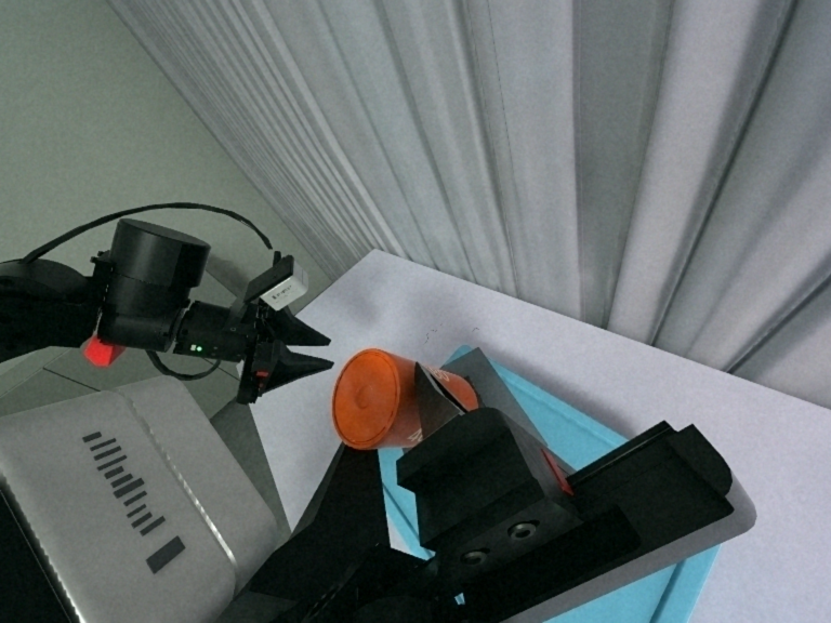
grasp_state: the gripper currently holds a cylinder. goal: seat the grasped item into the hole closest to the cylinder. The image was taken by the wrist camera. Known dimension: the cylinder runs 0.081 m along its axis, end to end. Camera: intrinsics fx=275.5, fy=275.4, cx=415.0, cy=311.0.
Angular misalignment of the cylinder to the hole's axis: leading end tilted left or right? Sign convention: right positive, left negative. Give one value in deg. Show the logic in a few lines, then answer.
Leading end at [447, 407]
50 mm back along its center line: [402, 401]
If it were straight, that would be at [420, 371]
The difference has a component of 20.8 px left
At about 1.66 px/mm, that's 20.8 / 1.66 = 12.5 mm
Its top leans asin(12.5 / 50) = 14° that way, so its leading end points right
Final answer: 14
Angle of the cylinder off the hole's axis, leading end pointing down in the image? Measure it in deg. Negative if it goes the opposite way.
-17
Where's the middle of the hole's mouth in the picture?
[454, 417]
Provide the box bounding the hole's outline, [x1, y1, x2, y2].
[414, 374, 502, 467]
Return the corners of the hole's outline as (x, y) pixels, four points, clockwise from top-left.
[414, 404], [468, 374], [502, 432], [436, 467]
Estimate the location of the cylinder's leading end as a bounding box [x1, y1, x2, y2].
[420, 374, 478, 444]
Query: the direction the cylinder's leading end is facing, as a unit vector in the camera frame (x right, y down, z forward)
[0.59, 0.33, 0.74]
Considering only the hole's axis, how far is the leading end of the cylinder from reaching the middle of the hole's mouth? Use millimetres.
17.2 mm
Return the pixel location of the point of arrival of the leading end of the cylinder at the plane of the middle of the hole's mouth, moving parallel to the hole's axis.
[454, 417]
